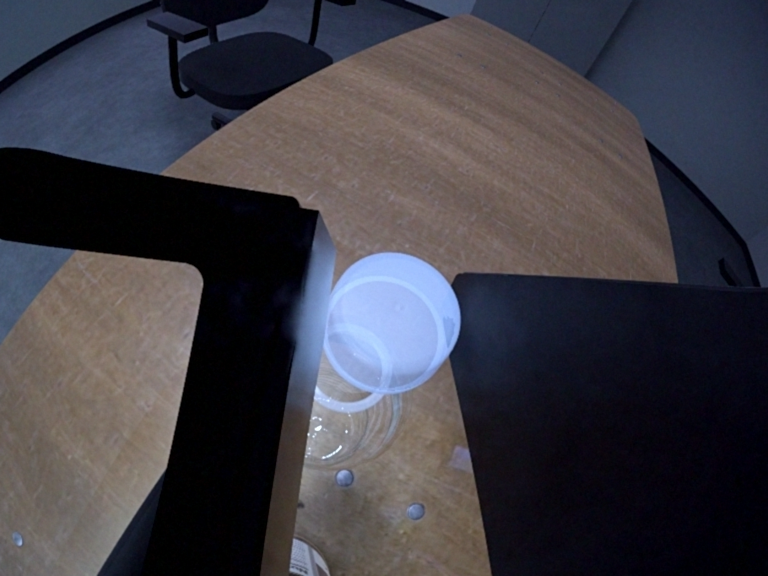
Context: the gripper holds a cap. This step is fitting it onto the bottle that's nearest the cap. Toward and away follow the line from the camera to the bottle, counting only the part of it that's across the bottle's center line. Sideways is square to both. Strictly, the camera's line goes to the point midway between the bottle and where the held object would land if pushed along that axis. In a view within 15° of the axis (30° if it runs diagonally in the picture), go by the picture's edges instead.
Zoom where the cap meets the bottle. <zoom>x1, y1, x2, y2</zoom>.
<zoom>240, 260, 480, 500</zoom>
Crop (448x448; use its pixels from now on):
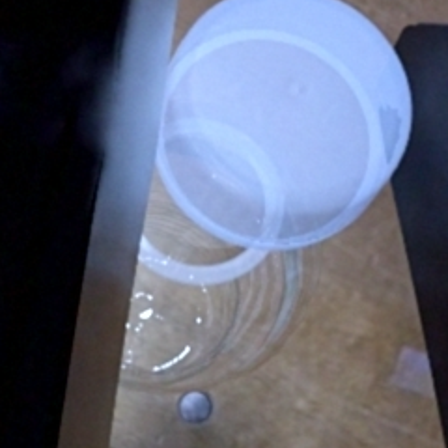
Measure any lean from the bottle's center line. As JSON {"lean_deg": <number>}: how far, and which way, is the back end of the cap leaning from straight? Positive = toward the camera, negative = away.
{"lean_deg": 4}
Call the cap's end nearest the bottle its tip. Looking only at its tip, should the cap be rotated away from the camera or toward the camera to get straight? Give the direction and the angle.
Toward the camera, 4°
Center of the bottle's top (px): (200, 197)
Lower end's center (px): (269, 134)
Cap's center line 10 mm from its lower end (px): (289, 103)
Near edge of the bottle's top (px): (155, 271)
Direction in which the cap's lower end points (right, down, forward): [-0.21, 0.43, 0.88]
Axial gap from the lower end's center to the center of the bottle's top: 35.0 mm
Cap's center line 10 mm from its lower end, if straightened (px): (292, 98)
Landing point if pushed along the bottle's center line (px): (218, 211)
